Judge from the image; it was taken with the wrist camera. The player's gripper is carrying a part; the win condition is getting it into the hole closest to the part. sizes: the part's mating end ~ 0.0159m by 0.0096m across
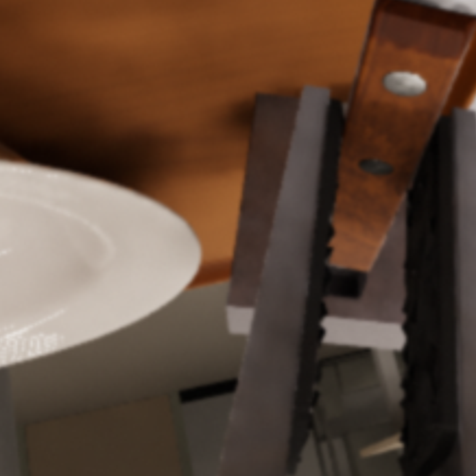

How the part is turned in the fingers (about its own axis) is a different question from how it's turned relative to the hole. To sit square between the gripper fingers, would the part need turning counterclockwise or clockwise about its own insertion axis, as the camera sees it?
Counterclockwise
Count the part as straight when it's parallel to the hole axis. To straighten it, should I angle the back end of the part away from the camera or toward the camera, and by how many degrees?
Away from the camera, 1.7 degrees
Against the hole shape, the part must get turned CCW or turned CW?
CCW
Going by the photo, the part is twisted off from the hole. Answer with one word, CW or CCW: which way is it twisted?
CW
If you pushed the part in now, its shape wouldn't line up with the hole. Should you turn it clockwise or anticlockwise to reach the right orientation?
Turn it anticlockwise.
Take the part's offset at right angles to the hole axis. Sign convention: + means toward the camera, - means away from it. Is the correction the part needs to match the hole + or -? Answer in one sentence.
The correction is -.
